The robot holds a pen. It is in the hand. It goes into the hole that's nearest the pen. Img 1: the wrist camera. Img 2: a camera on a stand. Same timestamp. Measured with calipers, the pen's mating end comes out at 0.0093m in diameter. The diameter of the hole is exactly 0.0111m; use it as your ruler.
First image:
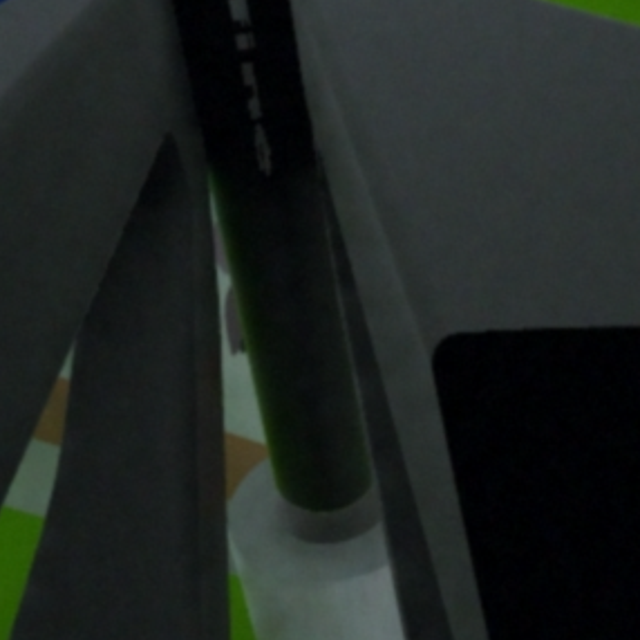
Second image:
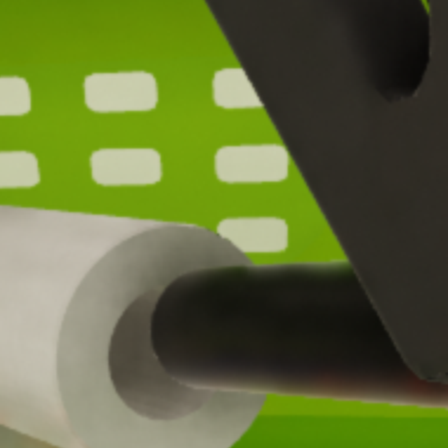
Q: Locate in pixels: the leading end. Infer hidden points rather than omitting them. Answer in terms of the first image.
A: (326, 478)
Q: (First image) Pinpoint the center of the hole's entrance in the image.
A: (332, 501)
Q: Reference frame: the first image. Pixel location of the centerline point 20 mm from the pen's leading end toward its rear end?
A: (294, 303)
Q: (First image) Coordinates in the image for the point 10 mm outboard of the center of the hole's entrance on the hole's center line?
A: (315, 418)
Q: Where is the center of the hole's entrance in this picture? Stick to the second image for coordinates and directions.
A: (169, 353)
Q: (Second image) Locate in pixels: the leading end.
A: (199, 328)
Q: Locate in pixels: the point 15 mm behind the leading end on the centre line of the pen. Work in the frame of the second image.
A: (300, 329)
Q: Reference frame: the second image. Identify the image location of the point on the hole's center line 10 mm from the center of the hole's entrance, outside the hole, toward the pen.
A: (232, 368)
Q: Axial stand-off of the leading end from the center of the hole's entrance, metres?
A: 0.0050 m
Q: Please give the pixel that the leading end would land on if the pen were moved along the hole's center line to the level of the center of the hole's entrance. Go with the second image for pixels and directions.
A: (169, 322)
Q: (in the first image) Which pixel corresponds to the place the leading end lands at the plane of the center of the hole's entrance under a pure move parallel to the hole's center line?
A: (335, 519)
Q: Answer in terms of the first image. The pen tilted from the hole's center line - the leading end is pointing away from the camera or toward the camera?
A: Away
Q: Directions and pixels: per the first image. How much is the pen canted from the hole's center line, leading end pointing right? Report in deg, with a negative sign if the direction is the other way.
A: -1
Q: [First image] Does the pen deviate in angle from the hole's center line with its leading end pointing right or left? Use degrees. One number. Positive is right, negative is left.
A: -1
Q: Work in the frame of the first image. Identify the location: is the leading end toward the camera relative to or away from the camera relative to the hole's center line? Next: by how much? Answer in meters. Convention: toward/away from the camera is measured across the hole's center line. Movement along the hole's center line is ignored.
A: 0.0025 m toward
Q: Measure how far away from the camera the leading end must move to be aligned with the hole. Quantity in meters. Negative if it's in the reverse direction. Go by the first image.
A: 0.0025
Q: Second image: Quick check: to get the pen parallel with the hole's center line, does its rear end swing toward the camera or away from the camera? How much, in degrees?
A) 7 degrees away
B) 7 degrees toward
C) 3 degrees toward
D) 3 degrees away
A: D
